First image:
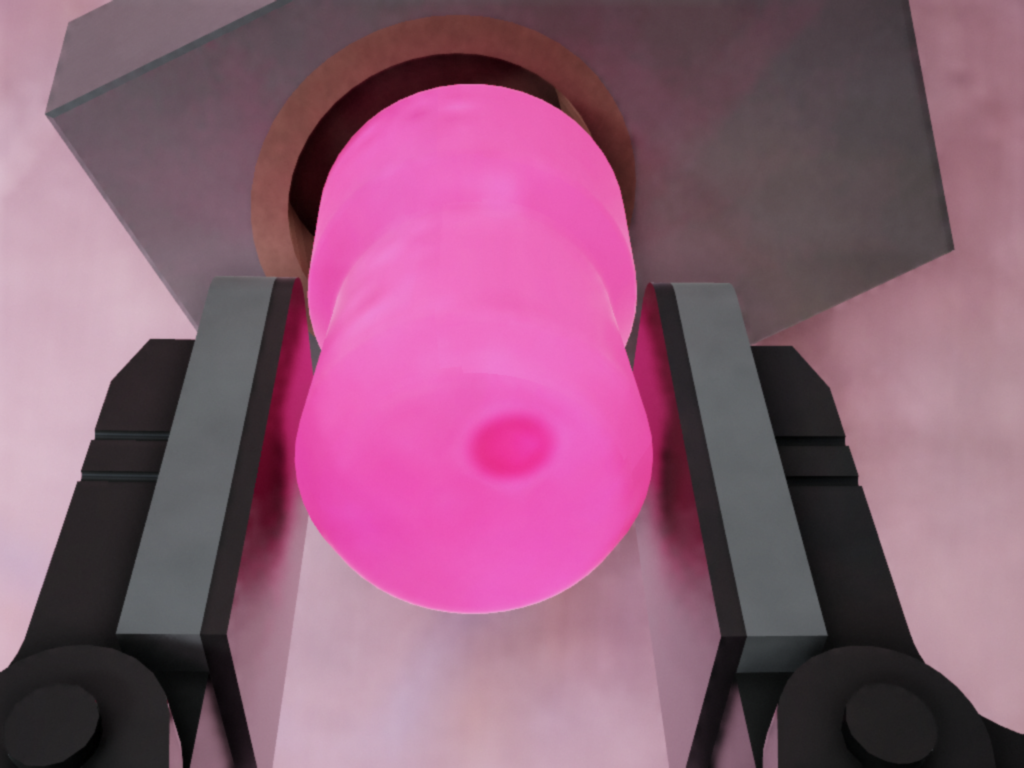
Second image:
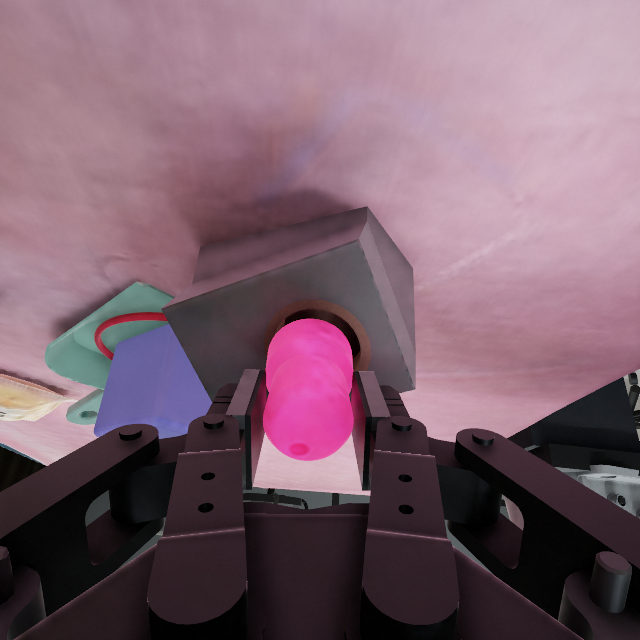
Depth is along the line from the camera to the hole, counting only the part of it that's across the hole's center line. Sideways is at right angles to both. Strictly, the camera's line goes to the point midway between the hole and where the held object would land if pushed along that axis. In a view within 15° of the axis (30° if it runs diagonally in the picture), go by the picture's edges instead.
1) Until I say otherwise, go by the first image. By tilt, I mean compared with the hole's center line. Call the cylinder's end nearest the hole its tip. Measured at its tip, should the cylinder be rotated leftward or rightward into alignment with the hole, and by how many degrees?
Leftward, 10°
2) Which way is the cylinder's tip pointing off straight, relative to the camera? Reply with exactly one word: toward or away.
away
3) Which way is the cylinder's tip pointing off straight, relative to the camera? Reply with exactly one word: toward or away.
away
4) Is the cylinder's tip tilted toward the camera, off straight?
No.
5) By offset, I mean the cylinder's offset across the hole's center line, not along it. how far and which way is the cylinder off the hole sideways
1.7 mm right
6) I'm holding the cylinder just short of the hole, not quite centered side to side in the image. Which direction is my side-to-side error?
Rightward.
